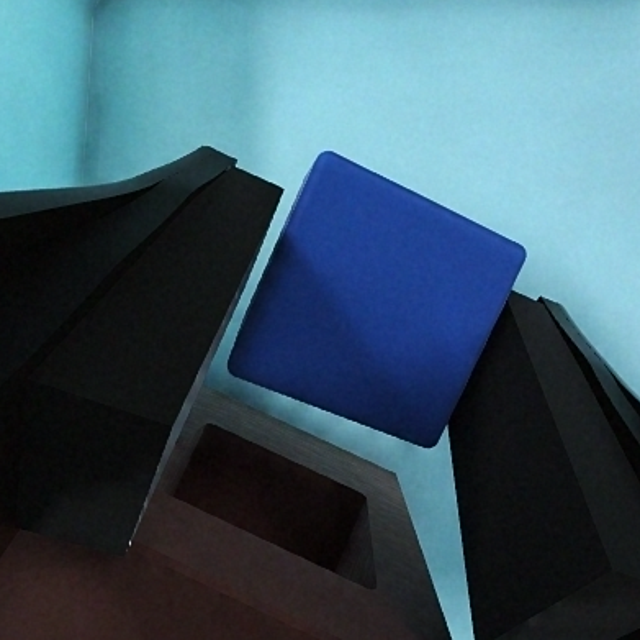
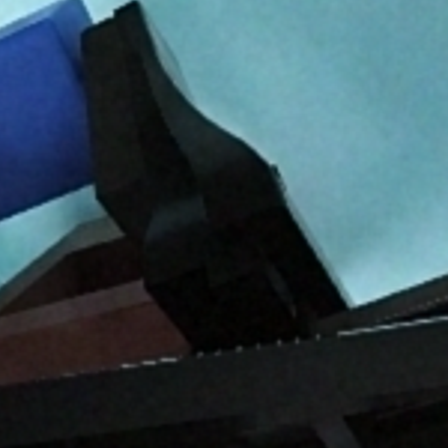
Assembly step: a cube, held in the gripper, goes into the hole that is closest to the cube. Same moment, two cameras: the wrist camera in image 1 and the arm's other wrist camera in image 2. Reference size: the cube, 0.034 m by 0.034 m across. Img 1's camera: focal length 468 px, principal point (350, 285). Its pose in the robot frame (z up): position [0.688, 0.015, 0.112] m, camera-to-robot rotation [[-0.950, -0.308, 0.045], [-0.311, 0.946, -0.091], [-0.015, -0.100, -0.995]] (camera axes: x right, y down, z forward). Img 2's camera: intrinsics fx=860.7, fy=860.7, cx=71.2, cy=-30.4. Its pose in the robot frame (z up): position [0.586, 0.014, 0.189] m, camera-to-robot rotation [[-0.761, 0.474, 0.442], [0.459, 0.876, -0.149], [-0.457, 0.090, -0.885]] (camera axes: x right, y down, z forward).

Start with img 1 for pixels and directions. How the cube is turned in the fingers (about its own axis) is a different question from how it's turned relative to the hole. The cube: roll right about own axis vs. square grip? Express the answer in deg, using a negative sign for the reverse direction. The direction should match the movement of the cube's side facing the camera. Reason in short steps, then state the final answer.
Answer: Across its leading end, its midline runs from (233, 343) to (406, 410)
Square in the fingers, that would run from (233, 343) to (406, 410)
So it's rolled about 0°
Final answer: 0
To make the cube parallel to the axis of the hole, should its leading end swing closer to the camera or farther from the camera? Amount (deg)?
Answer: Closer, 9°
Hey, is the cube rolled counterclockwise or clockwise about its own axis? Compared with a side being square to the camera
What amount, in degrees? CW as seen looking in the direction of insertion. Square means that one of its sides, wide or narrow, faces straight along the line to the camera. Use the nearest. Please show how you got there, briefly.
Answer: Across its leading end, its midline runs from (233, 343) to (406, 410)
Square to the camera, that would run from (237, 338) to (409, 418)
So it's rolled about 13° counterclockwise
Final answer: Counterclockwise, 13°
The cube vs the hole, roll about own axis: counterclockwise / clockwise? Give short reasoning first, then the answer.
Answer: Across its leading end, its midline runs from (233, 343) to (406, 410)
Matched to the hole, that would run from (237, 338) to (409, 418)
So it's rolled about 13° counterclockwise
Final answer: Counterclockwise
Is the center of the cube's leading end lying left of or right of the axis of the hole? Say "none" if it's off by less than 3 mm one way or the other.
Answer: none
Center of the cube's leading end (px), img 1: (323, 378)
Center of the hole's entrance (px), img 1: (273, 487)
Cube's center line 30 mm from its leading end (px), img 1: (393, 224)
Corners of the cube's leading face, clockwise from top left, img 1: (241, 321), (386, 379), (436, 456), (221, 375)
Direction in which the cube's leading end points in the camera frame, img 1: [-0.41, 0.91, 0.07]
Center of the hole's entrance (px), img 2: (100, 264)
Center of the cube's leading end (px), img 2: (65, 173)
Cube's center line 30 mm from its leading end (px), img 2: (5, 50)
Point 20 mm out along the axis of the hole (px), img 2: (66, 176)
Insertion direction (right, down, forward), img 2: [0.38, 0.92, -0.10]
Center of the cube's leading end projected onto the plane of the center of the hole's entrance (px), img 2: (100, 264)
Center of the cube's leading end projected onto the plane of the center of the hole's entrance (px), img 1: (274, 487)
